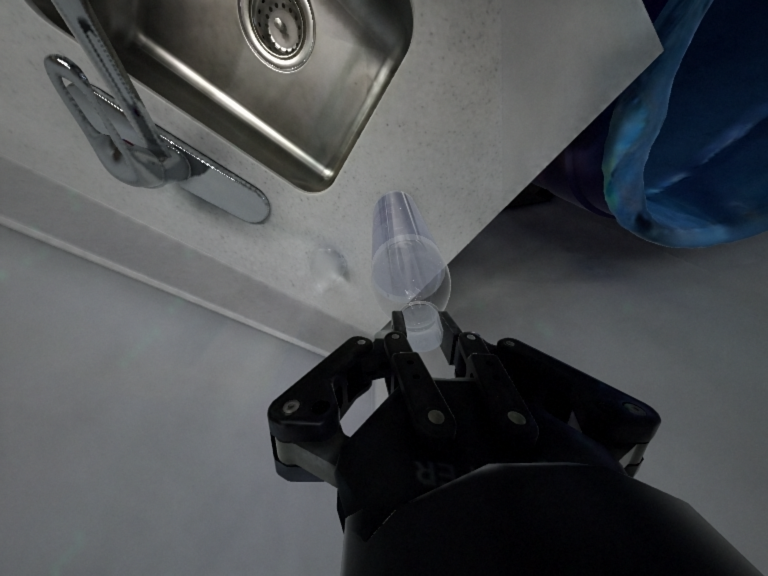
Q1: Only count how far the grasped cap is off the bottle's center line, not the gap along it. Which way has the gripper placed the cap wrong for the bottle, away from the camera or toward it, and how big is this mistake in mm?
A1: Toward the camera, 1.7 mm.

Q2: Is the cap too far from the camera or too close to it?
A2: Too close to the camera, by 1.7 mm.

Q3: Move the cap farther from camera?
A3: Yes
